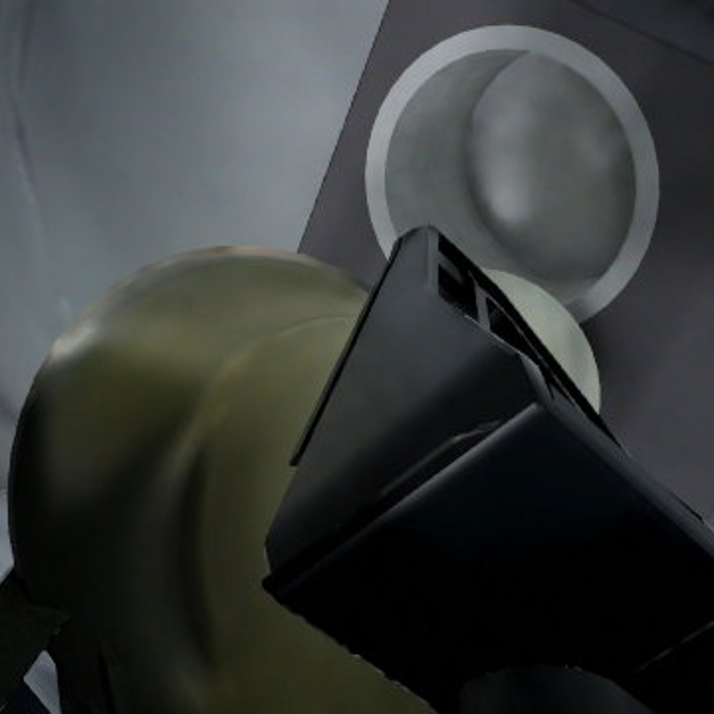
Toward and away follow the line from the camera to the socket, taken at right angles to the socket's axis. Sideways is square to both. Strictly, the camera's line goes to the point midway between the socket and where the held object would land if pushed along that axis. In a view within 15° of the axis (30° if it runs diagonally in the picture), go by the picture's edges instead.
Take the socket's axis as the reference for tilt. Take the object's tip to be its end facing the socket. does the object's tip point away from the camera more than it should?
yes
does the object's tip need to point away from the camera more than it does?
no
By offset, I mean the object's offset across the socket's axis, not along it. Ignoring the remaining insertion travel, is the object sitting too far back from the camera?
Yes.
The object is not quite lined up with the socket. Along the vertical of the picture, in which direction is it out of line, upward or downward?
Downward
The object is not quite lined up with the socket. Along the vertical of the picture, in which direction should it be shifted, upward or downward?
Upward
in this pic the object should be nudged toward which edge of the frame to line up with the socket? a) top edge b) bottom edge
a
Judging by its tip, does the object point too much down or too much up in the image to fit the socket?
down
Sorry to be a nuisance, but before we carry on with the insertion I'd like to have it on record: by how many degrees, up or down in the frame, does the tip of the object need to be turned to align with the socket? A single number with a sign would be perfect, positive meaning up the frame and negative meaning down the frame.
+2°
